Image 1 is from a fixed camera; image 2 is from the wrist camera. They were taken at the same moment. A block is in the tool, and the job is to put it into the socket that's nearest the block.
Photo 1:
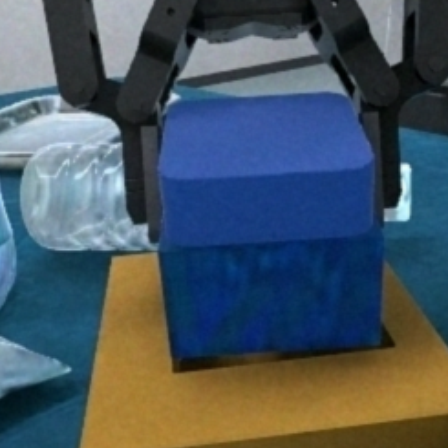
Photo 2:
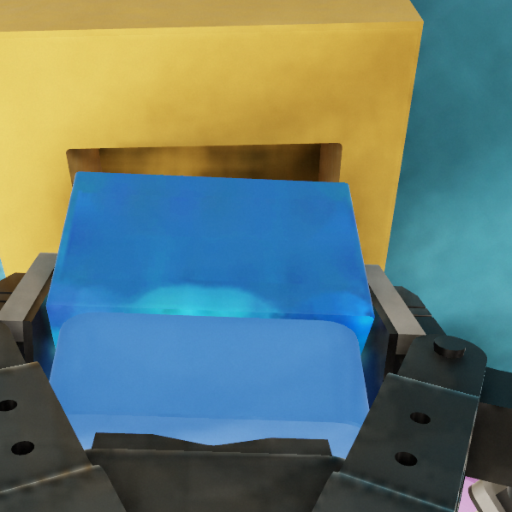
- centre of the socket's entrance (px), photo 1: (270, 309)
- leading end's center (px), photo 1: (269, 290)
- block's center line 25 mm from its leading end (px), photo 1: (266, 225)
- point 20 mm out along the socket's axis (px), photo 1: (267, 253)
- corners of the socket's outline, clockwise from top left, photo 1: (170, 278), (345, 259), (397, 347), (172, 373)
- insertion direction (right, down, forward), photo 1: [0.07, 0.94, 0.32]
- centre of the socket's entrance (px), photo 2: (208, 254)
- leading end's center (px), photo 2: (208, 266)
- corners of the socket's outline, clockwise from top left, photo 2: (64, 148), (343, 142), (324, 339), (101, 342)
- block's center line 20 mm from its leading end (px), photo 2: (206, 330)
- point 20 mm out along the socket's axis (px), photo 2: (206, 306)
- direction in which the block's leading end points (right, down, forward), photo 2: [0.01, -0.72, 0.70]
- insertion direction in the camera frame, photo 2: [0.01, -0.59, 0.81]
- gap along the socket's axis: 6.4 mm
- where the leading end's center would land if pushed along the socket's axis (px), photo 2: (208, 251)
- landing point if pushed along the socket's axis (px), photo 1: (270, 307)
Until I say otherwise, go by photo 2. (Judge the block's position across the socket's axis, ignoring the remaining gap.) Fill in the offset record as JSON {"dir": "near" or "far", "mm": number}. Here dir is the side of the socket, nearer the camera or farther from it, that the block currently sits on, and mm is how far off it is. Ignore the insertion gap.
{"dir": "near", "mm": 1.0}
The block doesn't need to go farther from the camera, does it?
Yes, it does.
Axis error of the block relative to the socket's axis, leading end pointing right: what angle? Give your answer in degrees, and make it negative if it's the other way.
0
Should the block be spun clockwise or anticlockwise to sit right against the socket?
anticlockwise
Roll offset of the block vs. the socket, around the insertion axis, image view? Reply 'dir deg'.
cw 5
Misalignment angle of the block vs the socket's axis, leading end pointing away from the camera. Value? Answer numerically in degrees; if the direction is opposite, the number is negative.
-10
